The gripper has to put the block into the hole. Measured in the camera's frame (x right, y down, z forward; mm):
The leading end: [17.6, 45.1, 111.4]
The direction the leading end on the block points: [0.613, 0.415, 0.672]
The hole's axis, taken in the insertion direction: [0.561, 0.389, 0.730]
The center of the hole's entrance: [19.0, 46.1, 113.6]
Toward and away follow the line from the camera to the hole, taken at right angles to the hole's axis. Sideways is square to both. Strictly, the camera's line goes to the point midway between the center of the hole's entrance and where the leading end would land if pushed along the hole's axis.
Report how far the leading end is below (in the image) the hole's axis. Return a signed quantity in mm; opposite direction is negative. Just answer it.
0.1

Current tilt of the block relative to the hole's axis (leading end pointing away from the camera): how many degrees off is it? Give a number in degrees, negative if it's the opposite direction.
-4

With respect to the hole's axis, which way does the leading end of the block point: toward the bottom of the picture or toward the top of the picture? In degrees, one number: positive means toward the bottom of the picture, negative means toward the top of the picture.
2
